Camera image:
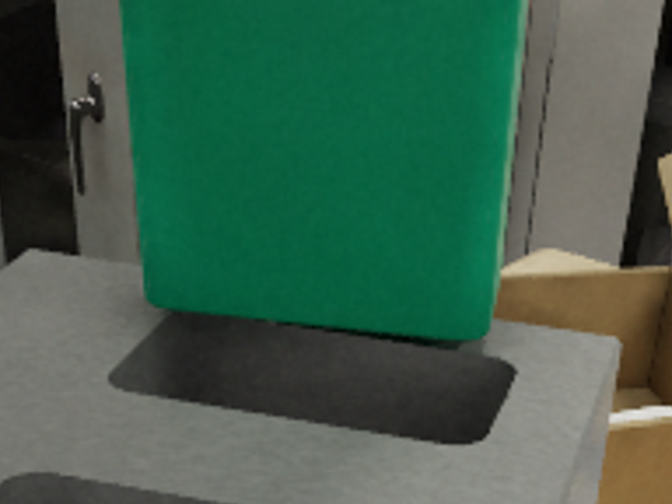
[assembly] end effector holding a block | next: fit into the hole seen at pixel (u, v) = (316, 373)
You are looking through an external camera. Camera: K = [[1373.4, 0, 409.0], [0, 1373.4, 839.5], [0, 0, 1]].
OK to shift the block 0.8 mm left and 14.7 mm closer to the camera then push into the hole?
No. Swing the block's rear end 2° farther from the camera, pivoting on its leading end. Turn it 7° clockwise, as seen from its rear end. Then make that move, and guide it straight in.
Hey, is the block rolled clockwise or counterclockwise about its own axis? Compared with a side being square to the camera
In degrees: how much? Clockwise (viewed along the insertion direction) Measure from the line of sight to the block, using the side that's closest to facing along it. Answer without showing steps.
10° clockwise
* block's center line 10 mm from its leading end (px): [328, 164]
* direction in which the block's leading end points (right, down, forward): [-0.05, 0.71, 0.71]
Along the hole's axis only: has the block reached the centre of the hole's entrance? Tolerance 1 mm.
yes
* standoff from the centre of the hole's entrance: 0.9 mm
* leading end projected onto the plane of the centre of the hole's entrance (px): [327, 299]
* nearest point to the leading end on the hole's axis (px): [316, 362]
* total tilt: 2°
